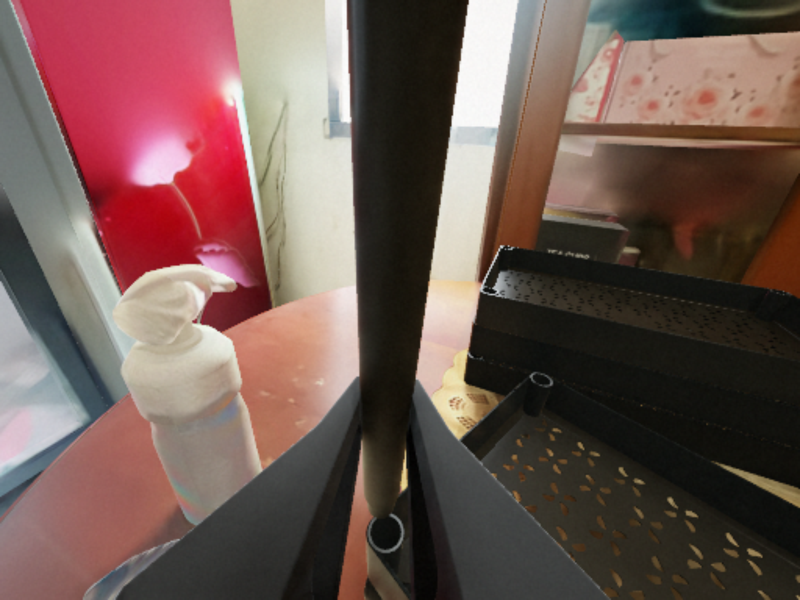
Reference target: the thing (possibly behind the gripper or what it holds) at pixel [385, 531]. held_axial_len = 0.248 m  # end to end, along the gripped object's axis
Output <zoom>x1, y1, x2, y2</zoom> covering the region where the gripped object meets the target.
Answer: <zoom>290, 410, 460, 580</zoom>
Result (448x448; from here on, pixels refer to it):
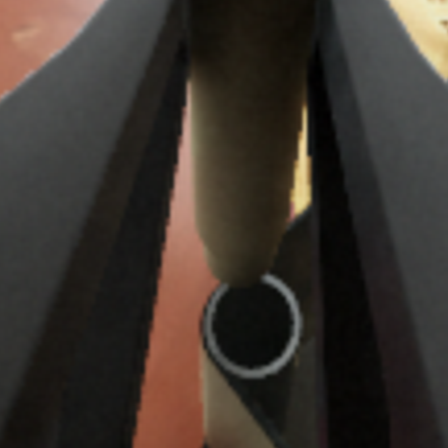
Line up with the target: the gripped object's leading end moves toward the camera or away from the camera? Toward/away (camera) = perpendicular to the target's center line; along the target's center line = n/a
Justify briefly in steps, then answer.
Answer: Lower end at (240, 246), target at (252, 322)
Gap along the axis ≈ 6.3 mm
Pushed straight in, it lands at (238, 267)
Its miss has a component of 54.3 px away from the camera
Scale that way ≈ 5.8 px/mm
Offset = 54.3 / 5.8 = 9.4 mm
Answer: toward
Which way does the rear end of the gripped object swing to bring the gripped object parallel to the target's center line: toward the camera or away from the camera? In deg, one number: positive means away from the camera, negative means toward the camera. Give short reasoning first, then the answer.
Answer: Lower end at (240, 246)
50 mm back along its center line: (246, 119)
If it were straight, that would be at (251, 58)
The difference has a component of 56.4 px toward the camera
At about 5.5 px/mm, that's 56.4 / 5.5 = 10.3 mm
Its rear end leans asin(10.3 / 50) = 12° that way, so its lower end points away from the camera
Answer: 12
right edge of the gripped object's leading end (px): (276, 249)
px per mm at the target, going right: 5.6
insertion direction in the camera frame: [-0.06, 0.89, 0.44]
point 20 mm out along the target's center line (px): (257, 255)
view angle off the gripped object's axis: 19°
